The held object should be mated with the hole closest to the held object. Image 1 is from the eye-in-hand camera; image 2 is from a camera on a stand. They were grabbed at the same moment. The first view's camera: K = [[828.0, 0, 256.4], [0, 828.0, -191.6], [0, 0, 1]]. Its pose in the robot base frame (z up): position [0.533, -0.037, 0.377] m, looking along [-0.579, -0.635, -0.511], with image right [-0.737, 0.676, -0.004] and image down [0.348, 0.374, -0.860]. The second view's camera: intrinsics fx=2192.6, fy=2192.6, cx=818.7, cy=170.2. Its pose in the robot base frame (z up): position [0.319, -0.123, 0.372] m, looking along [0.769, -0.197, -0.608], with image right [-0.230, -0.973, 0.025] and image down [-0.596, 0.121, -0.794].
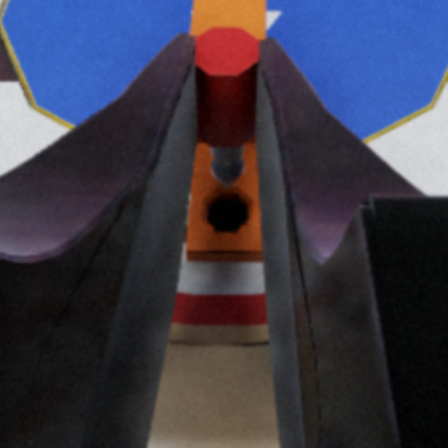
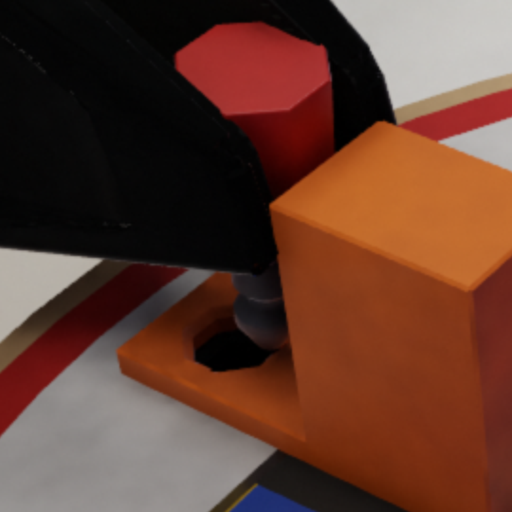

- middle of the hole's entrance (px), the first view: (226, 209)
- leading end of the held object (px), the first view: (228, 182)
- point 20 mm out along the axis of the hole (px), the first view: (224, 137)
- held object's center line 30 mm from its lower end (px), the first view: (225, 56)
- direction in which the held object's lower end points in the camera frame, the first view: [0.00, 0.91, 0.42]
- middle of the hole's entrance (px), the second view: (235, 336)
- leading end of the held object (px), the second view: (271, 342)
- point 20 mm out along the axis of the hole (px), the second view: (203, 160)
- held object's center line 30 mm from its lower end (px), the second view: (253, 79)
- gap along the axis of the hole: 1.4 mm
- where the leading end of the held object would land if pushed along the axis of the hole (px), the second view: (273, 354)
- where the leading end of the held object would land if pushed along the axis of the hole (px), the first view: (228, 187)

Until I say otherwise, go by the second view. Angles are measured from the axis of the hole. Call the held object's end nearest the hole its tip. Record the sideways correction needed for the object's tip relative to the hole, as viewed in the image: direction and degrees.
Right, 4°

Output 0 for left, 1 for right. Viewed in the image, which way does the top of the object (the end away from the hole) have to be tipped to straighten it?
0

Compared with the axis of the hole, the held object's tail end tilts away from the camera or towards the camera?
towards

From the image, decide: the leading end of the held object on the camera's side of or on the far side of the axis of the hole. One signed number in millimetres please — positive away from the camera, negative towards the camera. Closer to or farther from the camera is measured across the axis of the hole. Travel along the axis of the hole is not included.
-3.4

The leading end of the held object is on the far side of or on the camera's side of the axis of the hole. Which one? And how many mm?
camera's side, 3.4 mm

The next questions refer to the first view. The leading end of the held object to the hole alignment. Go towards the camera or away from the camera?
towards
